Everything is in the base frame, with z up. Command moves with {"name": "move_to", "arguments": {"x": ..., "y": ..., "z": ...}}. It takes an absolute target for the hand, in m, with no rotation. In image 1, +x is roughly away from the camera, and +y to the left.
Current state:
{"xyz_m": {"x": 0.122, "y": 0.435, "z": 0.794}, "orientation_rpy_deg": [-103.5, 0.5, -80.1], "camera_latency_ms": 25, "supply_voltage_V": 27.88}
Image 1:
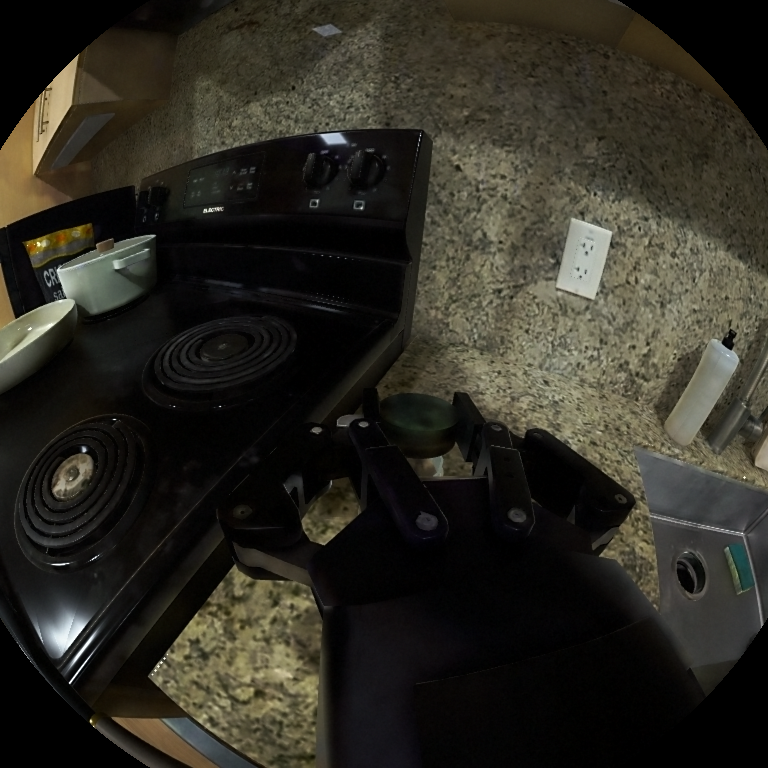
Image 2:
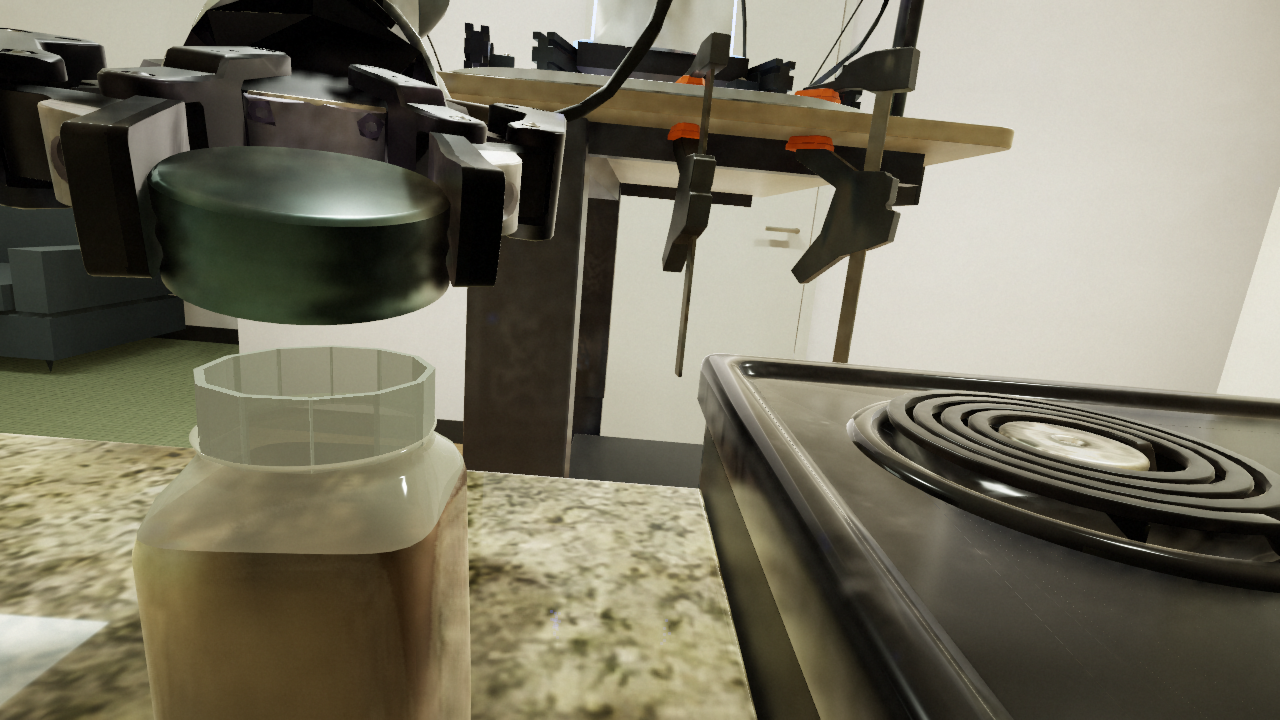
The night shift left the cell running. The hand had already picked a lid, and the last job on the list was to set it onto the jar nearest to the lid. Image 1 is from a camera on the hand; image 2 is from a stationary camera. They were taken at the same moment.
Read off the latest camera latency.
25 ms
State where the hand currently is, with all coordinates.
{"x": 0.122, "y": 0.435, "z": 0.794}
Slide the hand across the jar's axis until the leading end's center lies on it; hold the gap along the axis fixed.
{"name": "move_to", "arguments": {"x": 0.122, "y": 0.435, "z": 0.794}}
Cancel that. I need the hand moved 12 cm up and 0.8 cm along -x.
{"name": "move_to", "arguments": {"x": 0.114, "y": 0.435, "z": 0.914}}
